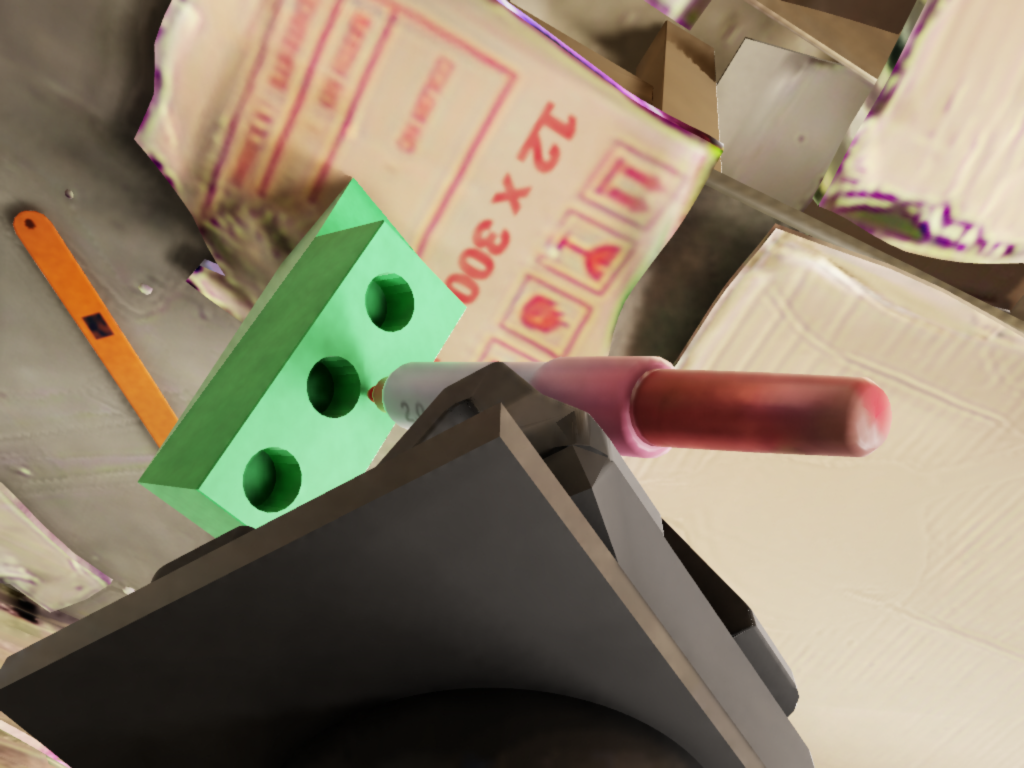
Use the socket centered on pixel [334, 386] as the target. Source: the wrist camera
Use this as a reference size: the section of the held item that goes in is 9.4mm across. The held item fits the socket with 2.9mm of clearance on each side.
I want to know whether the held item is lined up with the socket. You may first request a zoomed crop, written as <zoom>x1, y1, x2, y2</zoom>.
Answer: <zoom>270, 290, 470, 490</zoom>
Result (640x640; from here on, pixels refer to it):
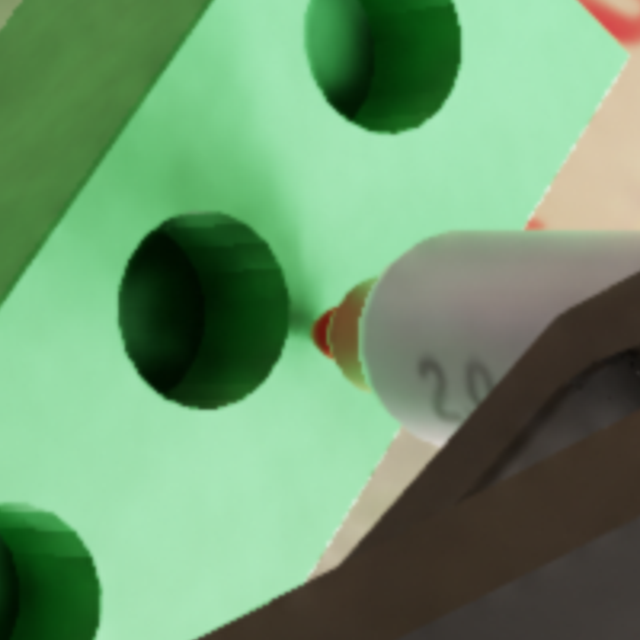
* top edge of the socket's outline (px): (202, 209)

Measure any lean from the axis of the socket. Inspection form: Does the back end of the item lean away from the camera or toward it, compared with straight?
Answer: The back end leans 3° toward the camera.

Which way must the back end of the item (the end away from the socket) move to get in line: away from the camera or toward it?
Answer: Away from the camera

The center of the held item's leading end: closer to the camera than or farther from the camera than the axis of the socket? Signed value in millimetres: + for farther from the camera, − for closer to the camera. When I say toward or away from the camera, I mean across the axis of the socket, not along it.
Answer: 9.8

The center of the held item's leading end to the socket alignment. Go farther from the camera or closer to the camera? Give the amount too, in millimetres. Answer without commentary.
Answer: 9.8 mm closer
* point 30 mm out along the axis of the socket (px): (435, 301)
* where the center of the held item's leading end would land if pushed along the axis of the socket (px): (314, 332)

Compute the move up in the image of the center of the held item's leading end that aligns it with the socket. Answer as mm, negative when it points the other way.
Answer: 2.0
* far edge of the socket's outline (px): (290, 307)
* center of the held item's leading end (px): (321, 332)
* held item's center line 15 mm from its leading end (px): (424, 337)
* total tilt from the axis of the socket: 4°
